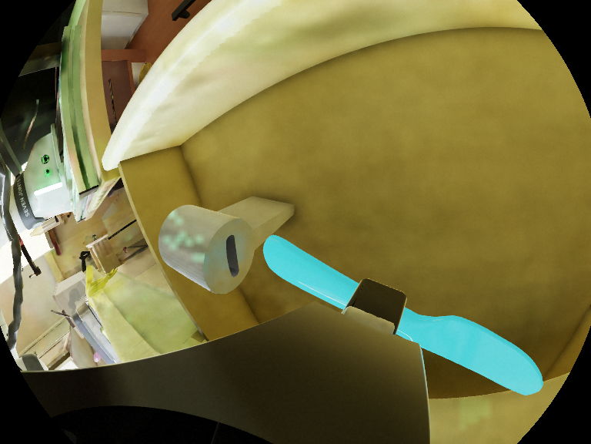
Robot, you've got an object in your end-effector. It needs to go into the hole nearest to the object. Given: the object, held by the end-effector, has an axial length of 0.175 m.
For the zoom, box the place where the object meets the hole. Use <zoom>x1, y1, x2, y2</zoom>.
<zoom>210, 140, 440, 370</zoom>
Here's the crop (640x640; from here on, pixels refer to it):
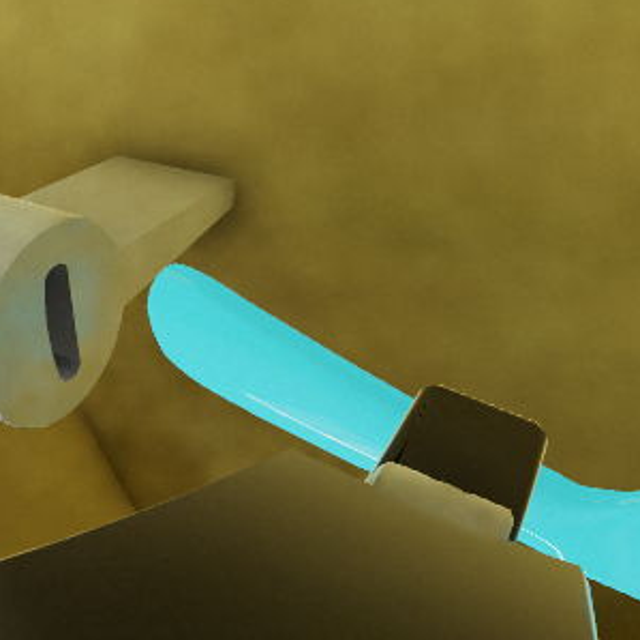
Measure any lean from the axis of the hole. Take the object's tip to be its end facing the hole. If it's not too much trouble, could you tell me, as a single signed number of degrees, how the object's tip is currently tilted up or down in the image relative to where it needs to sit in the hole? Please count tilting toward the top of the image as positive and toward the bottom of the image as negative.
+10.8°
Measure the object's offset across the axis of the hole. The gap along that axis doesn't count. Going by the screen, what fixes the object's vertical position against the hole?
Bring it lower
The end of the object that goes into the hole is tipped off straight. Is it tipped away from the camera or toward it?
away
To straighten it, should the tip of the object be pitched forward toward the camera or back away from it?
The tip should be pitched forward toward the camera.
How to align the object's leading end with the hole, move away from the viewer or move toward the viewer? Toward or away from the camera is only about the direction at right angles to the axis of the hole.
Toward
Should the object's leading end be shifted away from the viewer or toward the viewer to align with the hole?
Toward
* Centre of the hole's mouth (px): [61, 327]
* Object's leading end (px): [154, 303]
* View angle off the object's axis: 49.8°
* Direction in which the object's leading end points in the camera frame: [-0.74, -0.32, 0.59]
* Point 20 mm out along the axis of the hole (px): [139, 358]
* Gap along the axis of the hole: 12 mm
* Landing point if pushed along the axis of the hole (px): [111, 288]
